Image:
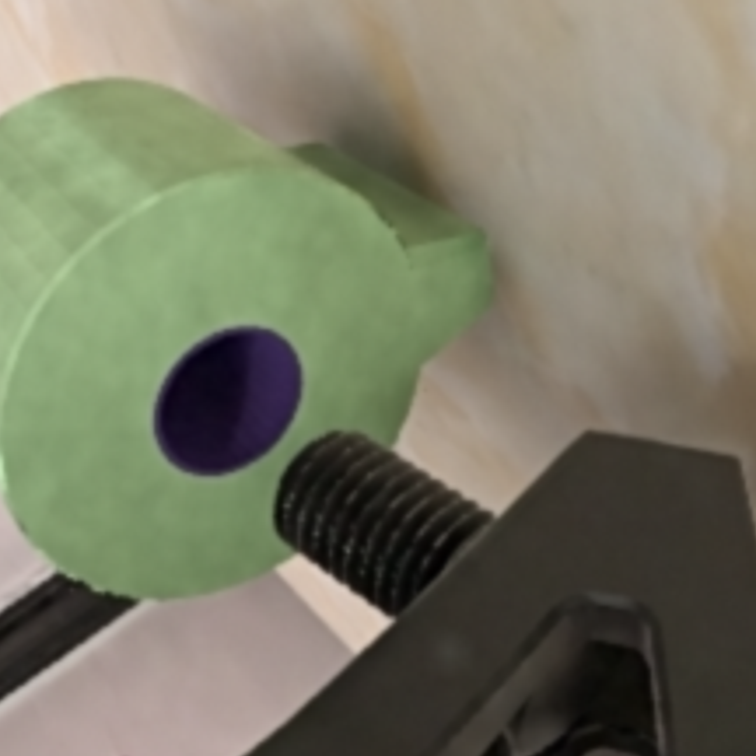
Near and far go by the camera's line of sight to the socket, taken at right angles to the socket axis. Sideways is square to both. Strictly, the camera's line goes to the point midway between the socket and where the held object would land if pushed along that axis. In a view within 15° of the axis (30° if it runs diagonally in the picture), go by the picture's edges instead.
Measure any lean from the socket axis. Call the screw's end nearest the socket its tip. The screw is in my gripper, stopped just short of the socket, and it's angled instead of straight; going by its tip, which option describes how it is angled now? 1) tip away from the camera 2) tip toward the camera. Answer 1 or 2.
2
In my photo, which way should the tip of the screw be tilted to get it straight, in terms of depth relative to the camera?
Away from the camera
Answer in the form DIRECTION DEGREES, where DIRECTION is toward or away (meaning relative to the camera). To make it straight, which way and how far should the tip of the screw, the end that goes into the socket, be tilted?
away 11
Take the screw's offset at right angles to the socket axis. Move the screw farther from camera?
No
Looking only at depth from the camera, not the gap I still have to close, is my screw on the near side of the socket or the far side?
It's on the far side.
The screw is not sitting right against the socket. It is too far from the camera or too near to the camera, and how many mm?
Too far from the camera, by 4.8 mm.
